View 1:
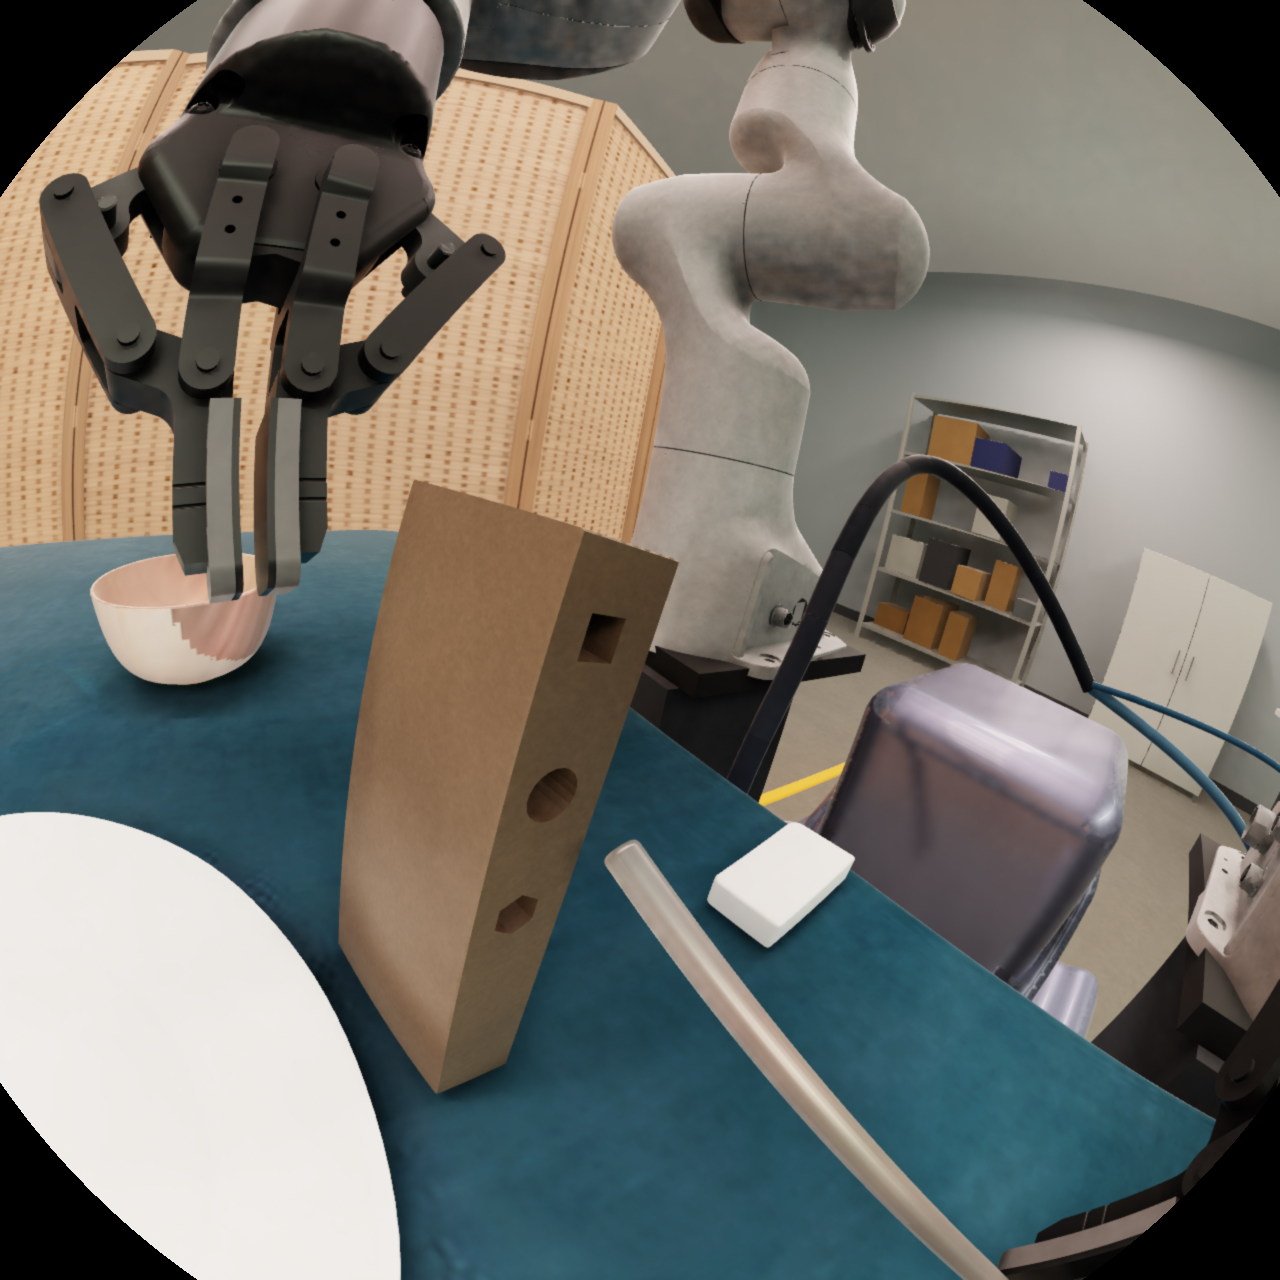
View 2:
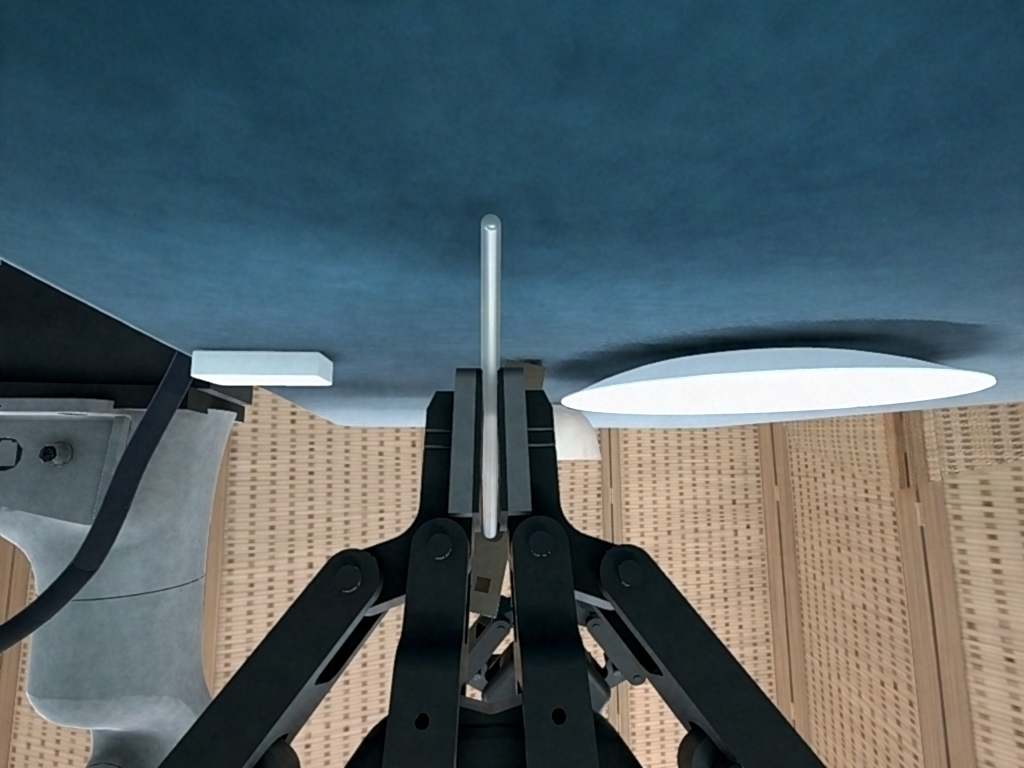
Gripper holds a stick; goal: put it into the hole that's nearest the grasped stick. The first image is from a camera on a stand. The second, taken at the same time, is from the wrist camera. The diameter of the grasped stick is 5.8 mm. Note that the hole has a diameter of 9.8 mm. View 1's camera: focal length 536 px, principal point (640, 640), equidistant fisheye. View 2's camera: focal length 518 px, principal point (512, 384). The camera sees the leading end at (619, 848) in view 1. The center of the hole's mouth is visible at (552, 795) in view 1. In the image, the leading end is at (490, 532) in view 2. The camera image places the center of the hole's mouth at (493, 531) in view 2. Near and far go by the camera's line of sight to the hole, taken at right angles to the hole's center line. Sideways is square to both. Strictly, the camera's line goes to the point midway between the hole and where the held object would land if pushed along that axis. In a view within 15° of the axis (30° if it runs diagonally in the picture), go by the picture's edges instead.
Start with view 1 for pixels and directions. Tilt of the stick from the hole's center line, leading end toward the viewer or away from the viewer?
Toward

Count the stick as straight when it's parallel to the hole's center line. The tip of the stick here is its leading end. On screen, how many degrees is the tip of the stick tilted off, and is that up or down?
18°, up
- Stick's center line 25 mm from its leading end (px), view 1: (721, 989)
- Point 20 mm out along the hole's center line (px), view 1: (648, 871)
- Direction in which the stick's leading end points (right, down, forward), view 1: [-0.56, -0.72, 0.41]
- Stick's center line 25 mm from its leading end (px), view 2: (490, 514)
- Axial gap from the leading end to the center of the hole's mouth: 13.2 mm
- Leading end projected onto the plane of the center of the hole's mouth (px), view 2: (490, 528)
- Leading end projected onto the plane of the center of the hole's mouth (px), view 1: (559, 801)
